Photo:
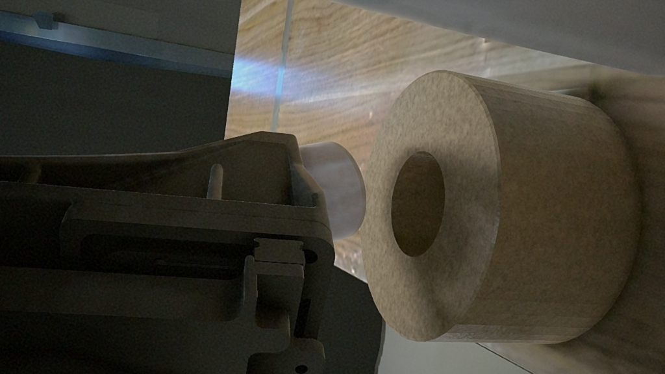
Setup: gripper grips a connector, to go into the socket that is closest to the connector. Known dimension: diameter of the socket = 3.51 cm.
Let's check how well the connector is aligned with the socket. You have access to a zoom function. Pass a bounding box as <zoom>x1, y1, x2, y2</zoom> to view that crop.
<zoom>290, 120, 490, 320</zoom>
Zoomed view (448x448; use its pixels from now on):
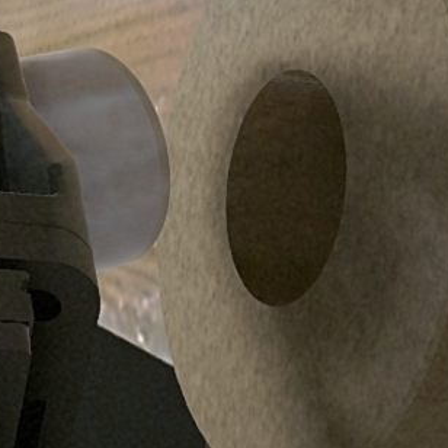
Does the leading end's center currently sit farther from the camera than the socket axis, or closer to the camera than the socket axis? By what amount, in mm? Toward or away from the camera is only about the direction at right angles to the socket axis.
Farther, 15.8 mm
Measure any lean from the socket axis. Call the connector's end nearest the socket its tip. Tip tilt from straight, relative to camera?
14° away from the camera.
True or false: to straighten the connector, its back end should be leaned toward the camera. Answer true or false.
false
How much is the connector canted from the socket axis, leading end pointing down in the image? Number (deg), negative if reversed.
-16
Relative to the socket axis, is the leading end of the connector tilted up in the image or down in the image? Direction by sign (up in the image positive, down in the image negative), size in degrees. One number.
16
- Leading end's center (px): (103, 155)
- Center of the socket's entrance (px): (281, 187)
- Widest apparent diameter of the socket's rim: 238 px
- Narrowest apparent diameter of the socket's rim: 118 px
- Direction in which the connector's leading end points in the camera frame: [0.81, -0.18, 0.56]
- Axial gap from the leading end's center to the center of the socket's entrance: 22.3 mm
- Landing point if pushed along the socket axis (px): (233, 170)
